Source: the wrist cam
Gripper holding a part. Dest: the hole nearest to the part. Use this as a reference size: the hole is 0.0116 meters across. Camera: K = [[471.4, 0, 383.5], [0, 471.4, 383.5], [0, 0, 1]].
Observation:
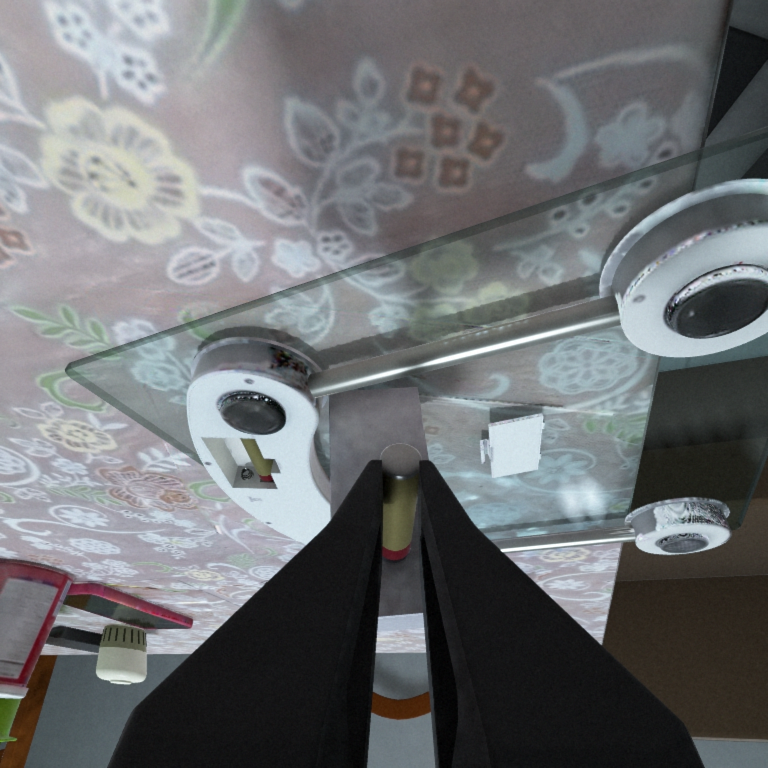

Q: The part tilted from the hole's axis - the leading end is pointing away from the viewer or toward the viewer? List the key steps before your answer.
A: If it were straight, the part would be seen about 19° from end-on
It's seen about 27° from end-on
Its rear end leans 27 - 19 = 8° away from the viewer, so its leading end points toward the viewer
So: Toward

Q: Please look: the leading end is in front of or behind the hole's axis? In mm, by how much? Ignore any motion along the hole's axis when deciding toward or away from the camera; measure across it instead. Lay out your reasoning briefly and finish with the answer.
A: Leading end at (393, 547), hole at (392, 544)
Gap along the axis ≈ 4.4 mm
Pushed straight in, it lands at (393, 551)
Its miss has a component of 7.2 px toward the viewer
Scale that way ≈ 3.17 px/mm
Offset = 7.2 / 3.17 = 2.3 mm
So: 2.3 mm in front

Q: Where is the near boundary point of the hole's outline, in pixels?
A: (391, 563)

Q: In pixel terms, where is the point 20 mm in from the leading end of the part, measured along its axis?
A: (396, 512)

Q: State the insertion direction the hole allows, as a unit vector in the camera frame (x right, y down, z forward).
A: [-0.01, 0.61, 0.79]

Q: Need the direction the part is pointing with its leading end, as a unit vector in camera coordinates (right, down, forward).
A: [-0.03, 0.72, 0.69]

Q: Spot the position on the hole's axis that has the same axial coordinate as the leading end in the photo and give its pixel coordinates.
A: (393, 539)

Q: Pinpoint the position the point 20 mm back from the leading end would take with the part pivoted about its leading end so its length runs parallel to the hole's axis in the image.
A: (395, 522)
